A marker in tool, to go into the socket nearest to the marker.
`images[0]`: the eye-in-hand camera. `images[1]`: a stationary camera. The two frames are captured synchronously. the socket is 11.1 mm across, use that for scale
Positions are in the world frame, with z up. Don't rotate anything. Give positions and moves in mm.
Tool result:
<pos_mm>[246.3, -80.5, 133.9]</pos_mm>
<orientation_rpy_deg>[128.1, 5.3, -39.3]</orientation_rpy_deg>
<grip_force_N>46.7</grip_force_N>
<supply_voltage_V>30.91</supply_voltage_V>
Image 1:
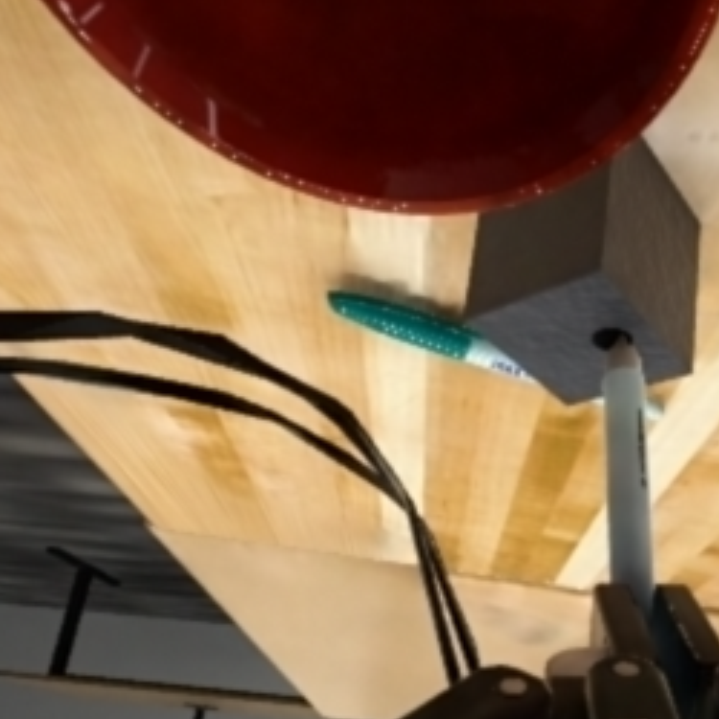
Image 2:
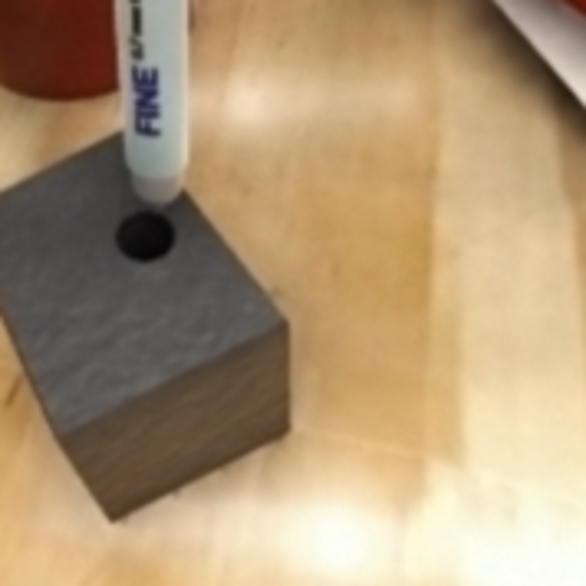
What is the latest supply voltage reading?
30.91 V

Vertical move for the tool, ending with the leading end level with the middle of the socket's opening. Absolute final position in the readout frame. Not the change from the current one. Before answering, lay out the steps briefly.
Now at [246.3, -80.5, 133.9]
Move by [0.0, 0.0, -1.4]
x: 246.3 + 0.0 = 246.3
y: -80.5 + 0.0 = -80.5
z: 133.9 - 1.4 = 132.5
Answer: [246.3, -80.5, 132.5]
